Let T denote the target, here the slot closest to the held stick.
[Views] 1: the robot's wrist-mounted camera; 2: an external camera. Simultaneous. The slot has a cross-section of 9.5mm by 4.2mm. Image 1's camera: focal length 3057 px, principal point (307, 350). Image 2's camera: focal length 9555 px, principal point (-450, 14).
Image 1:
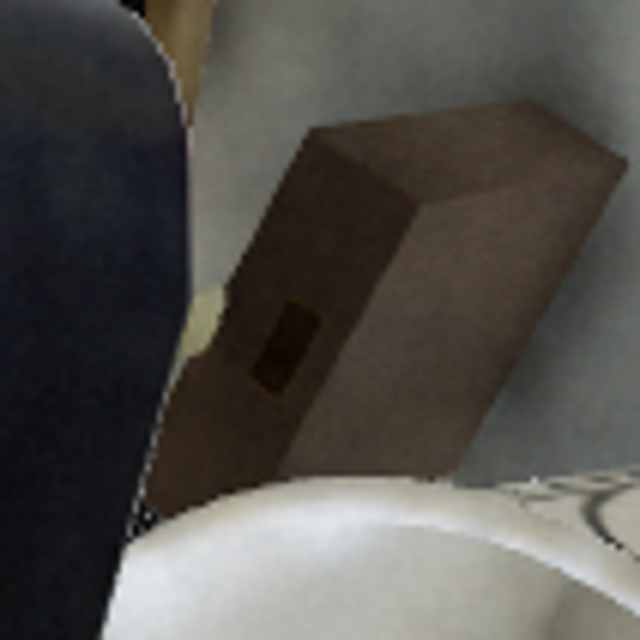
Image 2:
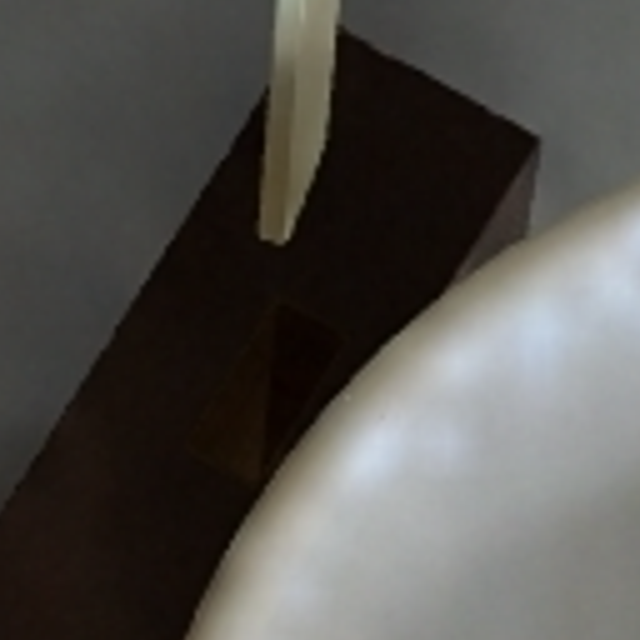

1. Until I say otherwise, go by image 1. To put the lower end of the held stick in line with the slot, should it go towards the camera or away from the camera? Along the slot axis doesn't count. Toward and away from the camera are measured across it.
Away
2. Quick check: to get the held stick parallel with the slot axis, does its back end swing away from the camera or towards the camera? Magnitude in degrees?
Hard to tell from this view: somewhere between 26° towards and 4° away. A closer look or another angle would help.
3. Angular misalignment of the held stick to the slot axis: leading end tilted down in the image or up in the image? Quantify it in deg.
Unclear from this view: somewhere between 7° up and 23° down. I'd look again from closer, or from another side.
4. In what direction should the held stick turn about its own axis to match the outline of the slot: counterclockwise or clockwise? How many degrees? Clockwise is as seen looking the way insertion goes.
10° clockwise
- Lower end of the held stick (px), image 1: (214, 315)
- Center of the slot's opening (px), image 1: (285, 348)
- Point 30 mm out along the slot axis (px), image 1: (139, 388)
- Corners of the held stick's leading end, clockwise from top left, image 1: (218, 281), (230, 286), (210, 350), (197, 344)
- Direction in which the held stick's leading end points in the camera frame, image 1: [0.44, -0.12, 0.89]
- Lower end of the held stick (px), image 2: (291, 195)
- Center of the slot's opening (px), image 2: (267, 391)
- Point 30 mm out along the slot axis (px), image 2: (285, 202)
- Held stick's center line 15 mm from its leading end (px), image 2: (300, 95)
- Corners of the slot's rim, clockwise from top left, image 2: (278, 299), (346, 338), (256, 484), (187, 444)
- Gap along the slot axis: 16.7 mm
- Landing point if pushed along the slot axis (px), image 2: (281, 299)
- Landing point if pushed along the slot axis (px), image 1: (291, 296)
